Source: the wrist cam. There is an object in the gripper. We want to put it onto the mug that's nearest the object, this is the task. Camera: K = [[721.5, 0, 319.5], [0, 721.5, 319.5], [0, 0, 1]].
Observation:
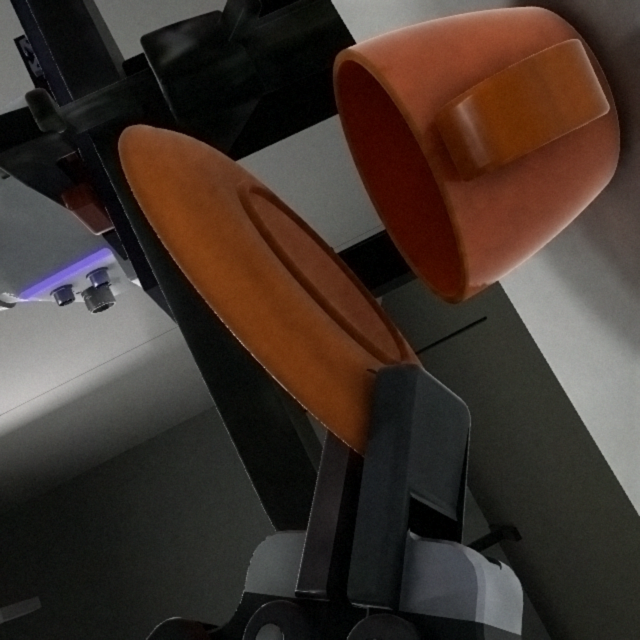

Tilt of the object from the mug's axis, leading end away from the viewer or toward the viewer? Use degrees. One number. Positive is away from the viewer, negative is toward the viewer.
-15

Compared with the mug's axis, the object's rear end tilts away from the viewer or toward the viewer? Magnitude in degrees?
Away, 15 degrees

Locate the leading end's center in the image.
(331, 271)

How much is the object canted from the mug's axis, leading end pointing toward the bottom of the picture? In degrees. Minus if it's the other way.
-16

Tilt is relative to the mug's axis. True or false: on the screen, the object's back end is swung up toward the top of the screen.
False

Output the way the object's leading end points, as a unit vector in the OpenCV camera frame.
[0.73, -0.65, -0.21]

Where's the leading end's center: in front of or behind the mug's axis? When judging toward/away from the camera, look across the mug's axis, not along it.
In front

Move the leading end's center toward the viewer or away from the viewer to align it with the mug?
Away

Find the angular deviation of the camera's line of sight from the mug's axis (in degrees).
76 degrees

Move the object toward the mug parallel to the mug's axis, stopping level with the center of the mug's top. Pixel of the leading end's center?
(418, 228)

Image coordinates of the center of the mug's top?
(394, 183)

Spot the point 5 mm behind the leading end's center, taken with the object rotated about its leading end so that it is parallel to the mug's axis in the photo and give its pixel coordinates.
(310, 282)
